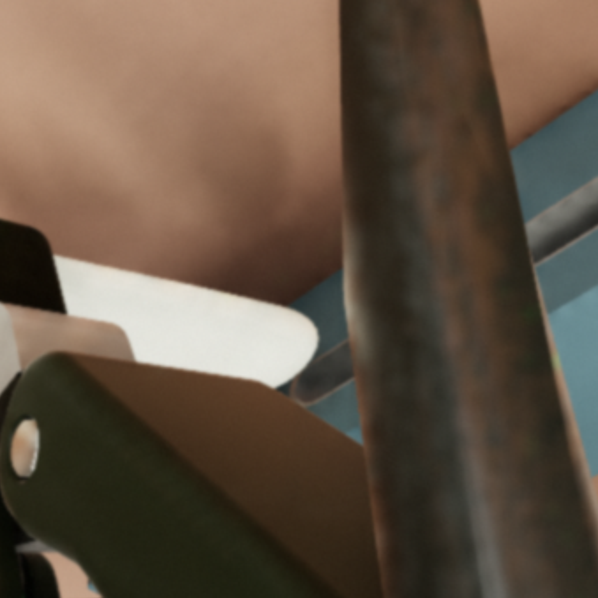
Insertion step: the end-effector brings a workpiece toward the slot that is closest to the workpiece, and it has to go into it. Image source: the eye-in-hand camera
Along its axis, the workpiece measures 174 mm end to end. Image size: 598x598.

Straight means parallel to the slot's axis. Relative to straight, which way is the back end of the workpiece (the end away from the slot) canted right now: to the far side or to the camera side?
Camera side
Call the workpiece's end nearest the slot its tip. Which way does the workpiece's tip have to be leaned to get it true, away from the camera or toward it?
Toward
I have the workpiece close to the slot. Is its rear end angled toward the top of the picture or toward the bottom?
Bottom
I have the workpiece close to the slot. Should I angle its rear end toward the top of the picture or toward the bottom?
Top
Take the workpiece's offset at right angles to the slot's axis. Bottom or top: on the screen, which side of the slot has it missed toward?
bottom
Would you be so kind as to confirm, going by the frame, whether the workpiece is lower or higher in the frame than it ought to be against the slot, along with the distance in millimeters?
Lower, 5.5 mm
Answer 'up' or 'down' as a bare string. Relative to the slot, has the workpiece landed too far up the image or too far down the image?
down
